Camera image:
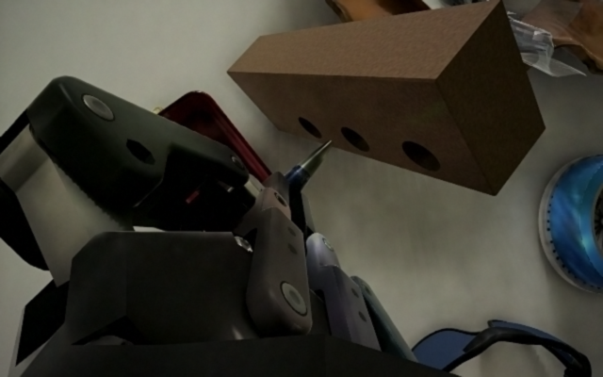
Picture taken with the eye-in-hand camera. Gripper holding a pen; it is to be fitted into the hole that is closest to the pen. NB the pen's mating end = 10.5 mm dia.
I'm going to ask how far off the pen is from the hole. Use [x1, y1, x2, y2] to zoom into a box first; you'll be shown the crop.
[260, 80, 380, 200]
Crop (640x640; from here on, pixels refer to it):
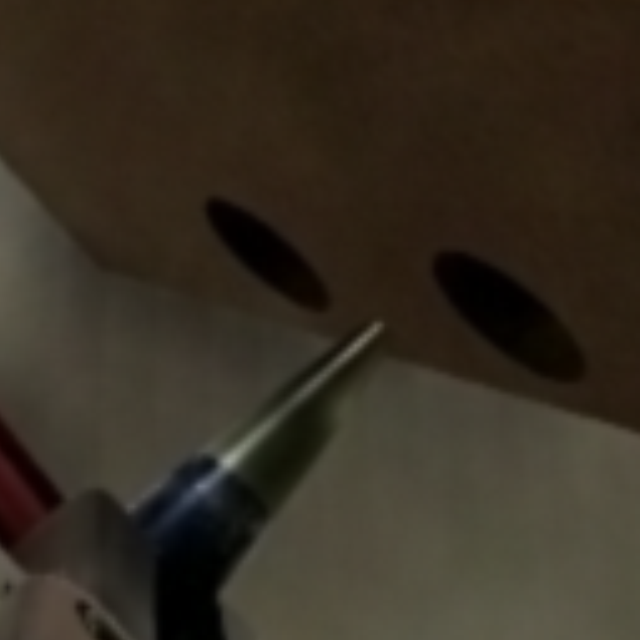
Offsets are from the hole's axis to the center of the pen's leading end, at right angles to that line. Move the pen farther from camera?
No
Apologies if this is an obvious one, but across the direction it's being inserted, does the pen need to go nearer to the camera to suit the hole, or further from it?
nearer
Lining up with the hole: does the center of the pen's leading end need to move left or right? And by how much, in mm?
7.2 mm right
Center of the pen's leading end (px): (385, 329)
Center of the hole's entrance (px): (508, 317)
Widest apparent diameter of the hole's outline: 193 px
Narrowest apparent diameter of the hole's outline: 64 px
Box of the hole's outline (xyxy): [431, 250, 586, 383]
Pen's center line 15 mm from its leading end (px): (266, 455)
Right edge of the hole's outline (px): (582, 380)
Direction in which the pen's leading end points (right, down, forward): [0.67, -0.72, 0.20]
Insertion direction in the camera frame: [0.64, -0.76, 0.15]
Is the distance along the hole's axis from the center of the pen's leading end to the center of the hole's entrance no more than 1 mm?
No
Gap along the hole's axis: 6.8 mm
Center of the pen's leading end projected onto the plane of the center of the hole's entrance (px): (435, 269)
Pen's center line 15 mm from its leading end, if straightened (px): (271, 463)
